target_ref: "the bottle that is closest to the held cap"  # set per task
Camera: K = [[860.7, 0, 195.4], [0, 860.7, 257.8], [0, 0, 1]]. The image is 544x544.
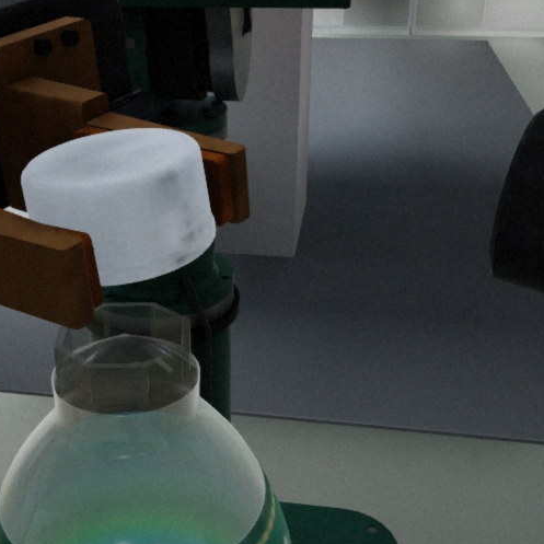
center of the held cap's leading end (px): (126, 244)
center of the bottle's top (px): (123, 332)
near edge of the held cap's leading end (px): (129, 285)
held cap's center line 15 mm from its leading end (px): (110, 160)
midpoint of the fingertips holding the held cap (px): (165, 229)
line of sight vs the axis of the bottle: 61 degrees
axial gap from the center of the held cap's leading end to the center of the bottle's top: 17 mm
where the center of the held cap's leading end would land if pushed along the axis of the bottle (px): (131, 334)
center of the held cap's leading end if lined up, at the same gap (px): (118, 243)
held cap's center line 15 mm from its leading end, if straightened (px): (122, 159)
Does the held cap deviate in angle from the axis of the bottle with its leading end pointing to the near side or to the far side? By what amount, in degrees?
far side, 1 degree
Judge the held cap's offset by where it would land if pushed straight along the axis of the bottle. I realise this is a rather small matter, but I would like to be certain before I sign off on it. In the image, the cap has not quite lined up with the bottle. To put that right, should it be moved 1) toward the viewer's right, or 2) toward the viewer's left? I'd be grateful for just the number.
2
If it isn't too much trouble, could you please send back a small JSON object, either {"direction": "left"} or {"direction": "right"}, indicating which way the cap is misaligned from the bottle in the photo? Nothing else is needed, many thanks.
{"direction": "right"}
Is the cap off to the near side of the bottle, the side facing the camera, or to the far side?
near
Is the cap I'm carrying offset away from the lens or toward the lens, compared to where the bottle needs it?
It's offset toward the lens.
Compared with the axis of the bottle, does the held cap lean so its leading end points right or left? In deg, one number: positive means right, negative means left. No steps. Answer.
7
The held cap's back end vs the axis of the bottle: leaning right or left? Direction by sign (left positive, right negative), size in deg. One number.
7
